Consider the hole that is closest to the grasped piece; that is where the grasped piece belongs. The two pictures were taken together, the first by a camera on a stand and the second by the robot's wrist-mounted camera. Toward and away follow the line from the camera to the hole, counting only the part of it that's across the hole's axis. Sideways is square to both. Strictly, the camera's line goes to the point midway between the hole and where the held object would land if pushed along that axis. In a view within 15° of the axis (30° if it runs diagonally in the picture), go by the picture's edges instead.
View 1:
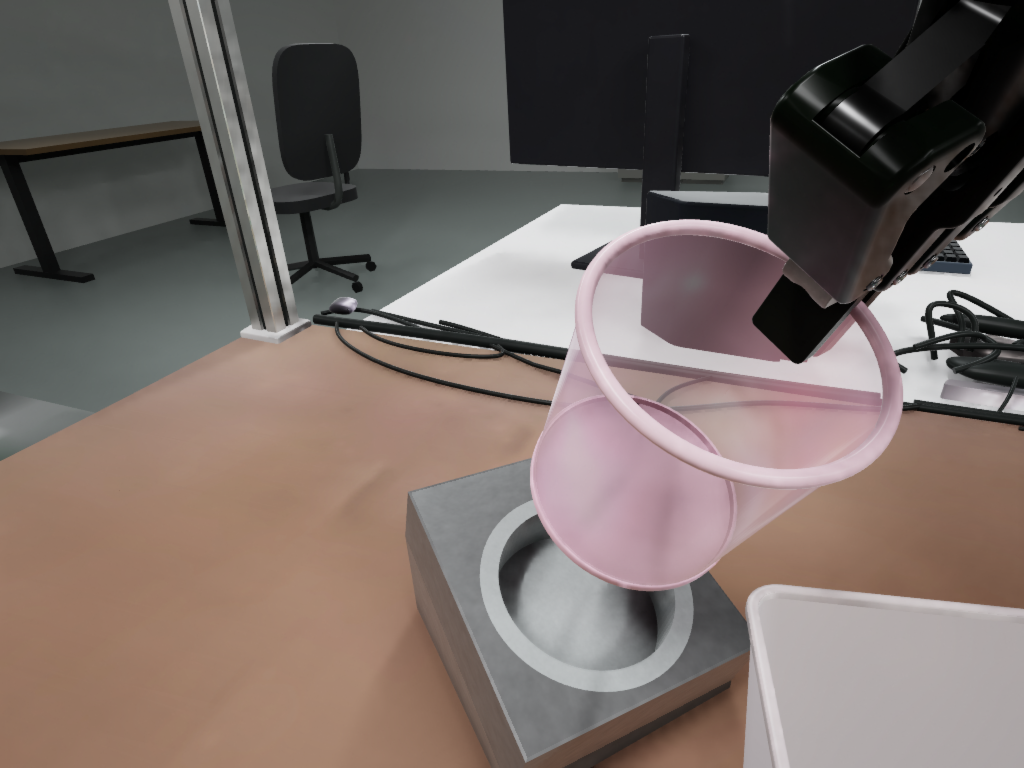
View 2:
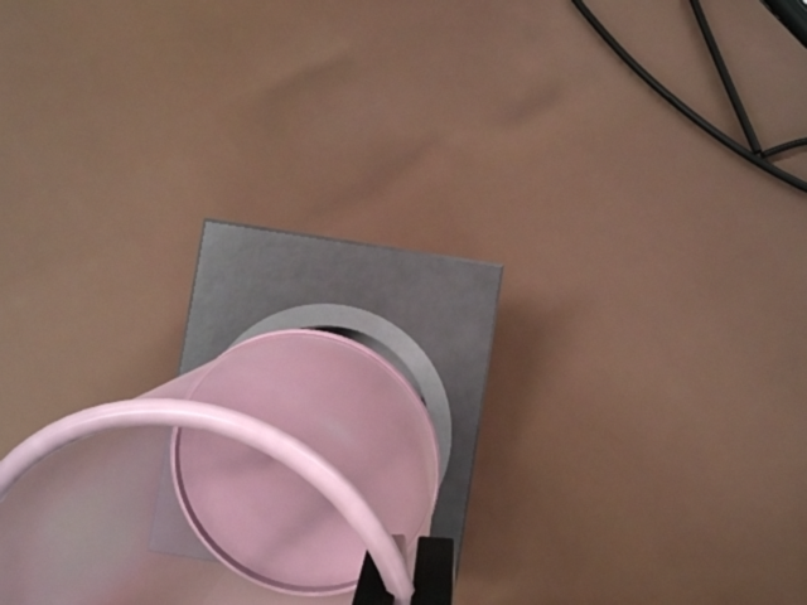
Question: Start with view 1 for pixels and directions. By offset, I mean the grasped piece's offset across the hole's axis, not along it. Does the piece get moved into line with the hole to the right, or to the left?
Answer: left
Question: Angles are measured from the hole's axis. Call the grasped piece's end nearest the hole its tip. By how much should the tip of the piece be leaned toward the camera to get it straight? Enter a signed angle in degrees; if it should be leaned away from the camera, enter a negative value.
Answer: 12.2°
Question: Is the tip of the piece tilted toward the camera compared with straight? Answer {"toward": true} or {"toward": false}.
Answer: {"toward": false}
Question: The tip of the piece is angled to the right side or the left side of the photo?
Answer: It is angled to the left side.
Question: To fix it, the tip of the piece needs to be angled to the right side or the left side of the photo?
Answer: It needs to be angled to the right side.
